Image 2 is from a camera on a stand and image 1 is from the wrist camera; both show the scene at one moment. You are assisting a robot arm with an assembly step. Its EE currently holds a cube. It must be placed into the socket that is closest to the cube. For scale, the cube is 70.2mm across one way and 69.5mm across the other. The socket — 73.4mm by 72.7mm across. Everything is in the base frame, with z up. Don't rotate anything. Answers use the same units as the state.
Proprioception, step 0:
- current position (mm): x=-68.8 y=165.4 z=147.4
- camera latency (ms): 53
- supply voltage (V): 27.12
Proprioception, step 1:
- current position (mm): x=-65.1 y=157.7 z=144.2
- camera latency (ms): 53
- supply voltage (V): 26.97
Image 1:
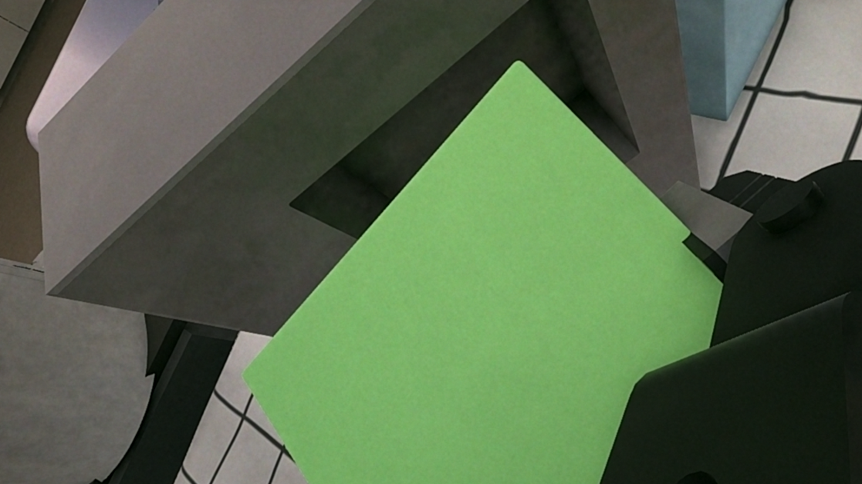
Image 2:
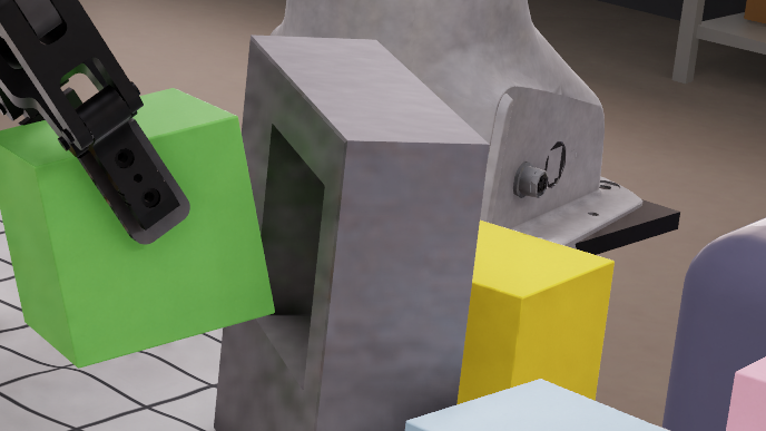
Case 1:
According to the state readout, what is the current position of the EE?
x=-65.1 y=157.7 z=144.2

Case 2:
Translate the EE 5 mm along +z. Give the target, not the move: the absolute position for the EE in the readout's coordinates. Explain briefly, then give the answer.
Now at x=-65.1 y=157.7 z=144.2
Move by x=0.0 y=0.0 z=5.0
x: -65.1 + 0.0 = -65.1
y: 157.7 + 0.0 = 157.7
z: 144.2 + 5.0 = 149.2
So: x=-65.1 y=157.7 z=149.2

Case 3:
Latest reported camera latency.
53 ms
